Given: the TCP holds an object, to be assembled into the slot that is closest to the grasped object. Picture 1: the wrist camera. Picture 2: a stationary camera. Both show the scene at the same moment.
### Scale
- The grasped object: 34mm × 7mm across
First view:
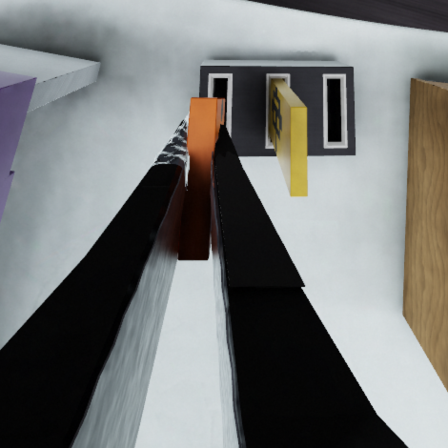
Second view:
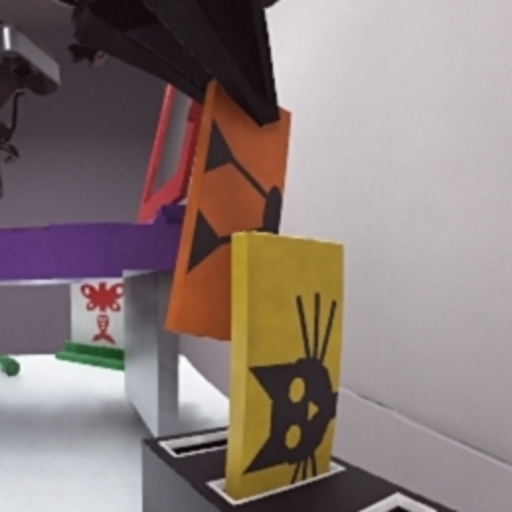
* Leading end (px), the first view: [216, 136]
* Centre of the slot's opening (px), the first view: [219, 110]
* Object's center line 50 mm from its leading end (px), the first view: [209, 150]
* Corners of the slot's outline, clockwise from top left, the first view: [211, 76], [229, 76], [227, 145], [208, 145]
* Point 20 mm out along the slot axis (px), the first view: [218, 120]
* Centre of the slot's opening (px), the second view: [219, 439]
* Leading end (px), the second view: [214, 339]
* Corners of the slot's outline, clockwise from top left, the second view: [164, 443], [254, 427], [271, 435], [177, 454]
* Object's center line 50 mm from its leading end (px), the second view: [238, 196]
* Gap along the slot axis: 35.8 mm
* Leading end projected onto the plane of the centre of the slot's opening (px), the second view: [211, 440]
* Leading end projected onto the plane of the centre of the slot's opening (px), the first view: [218, 116]
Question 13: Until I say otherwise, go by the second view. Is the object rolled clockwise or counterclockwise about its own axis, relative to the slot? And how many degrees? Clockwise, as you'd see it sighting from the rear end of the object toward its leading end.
Clockwise, 0.7°
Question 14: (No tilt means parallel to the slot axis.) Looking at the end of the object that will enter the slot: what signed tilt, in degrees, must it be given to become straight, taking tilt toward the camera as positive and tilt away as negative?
-6.7°
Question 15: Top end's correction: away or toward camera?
toward
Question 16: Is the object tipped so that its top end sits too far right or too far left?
right
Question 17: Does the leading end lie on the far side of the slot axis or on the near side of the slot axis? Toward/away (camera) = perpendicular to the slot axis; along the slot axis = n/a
Near side
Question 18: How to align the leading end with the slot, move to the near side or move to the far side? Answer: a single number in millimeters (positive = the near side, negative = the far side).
-1.3
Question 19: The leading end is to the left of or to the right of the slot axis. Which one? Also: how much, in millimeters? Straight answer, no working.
Left, 2.8 mm
